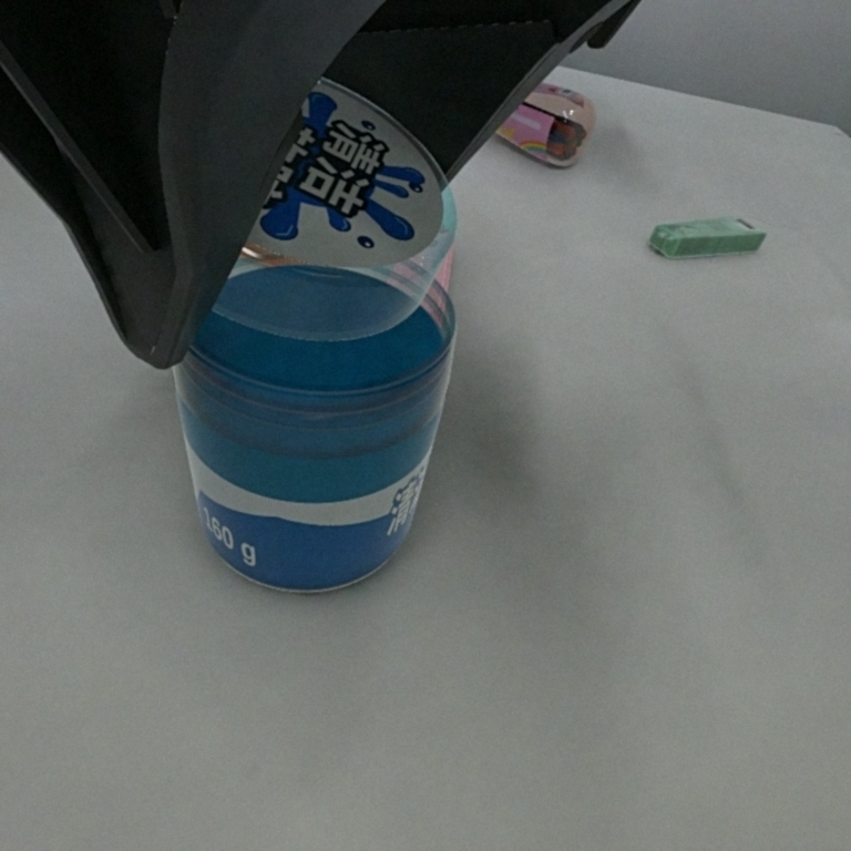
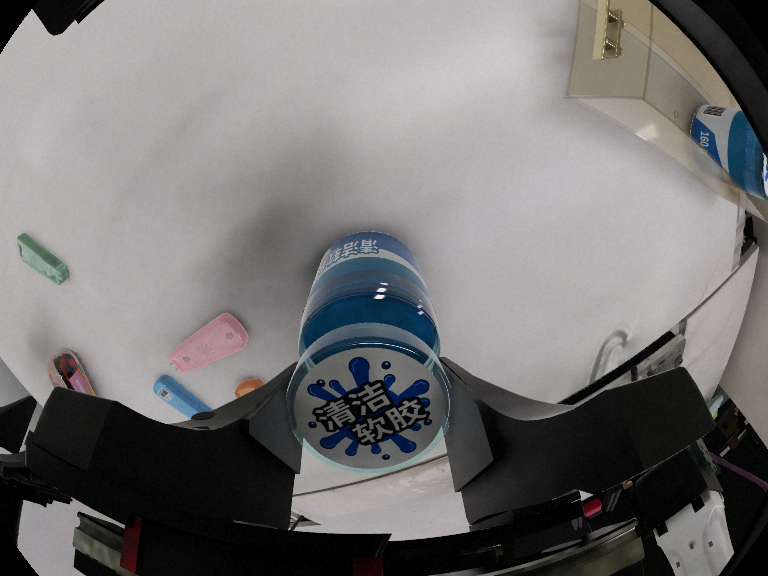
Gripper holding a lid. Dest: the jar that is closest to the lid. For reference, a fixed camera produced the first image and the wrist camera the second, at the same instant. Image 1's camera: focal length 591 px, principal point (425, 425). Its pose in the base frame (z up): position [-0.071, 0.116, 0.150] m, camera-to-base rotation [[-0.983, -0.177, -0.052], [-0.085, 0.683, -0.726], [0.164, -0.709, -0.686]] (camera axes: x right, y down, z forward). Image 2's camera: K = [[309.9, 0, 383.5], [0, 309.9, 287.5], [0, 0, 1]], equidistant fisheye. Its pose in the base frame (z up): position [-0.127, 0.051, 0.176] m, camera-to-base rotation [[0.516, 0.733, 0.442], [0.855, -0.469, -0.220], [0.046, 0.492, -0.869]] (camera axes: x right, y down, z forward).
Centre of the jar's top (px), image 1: (319, 297)
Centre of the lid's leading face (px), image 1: (290, 221)
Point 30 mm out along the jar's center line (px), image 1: (326, 162)
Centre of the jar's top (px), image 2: (369, 356)
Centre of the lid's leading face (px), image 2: (369, 395)
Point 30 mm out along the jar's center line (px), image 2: (370, 410)
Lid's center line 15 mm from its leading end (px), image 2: (369, 415)
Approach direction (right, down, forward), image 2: [-0.05, -0.49, 0.87]
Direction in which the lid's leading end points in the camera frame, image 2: [-0.05, -0.21, 0.98]
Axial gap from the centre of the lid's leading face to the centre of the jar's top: 13.9 mm
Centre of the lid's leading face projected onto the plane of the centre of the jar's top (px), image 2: (368, 372)
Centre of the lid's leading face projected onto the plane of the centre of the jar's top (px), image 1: (290, 278)
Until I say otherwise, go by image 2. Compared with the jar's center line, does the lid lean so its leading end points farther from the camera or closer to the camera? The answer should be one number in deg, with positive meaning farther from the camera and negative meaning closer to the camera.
17
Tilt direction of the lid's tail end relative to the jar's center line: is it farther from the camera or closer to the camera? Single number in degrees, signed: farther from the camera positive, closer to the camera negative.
-17
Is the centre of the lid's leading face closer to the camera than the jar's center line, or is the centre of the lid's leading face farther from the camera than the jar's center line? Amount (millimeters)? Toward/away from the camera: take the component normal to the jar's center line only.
Farther, 9.8 mm
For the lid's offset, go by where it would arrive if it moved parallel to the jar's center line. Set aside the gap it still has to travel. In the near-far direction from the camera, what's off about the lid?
It's too far from the camera.
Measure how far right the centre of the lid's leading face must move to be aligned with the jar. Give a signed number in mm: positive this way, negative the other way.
0.4
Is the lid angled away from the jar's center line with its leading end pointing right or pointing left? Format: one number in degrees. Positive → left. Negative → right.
0
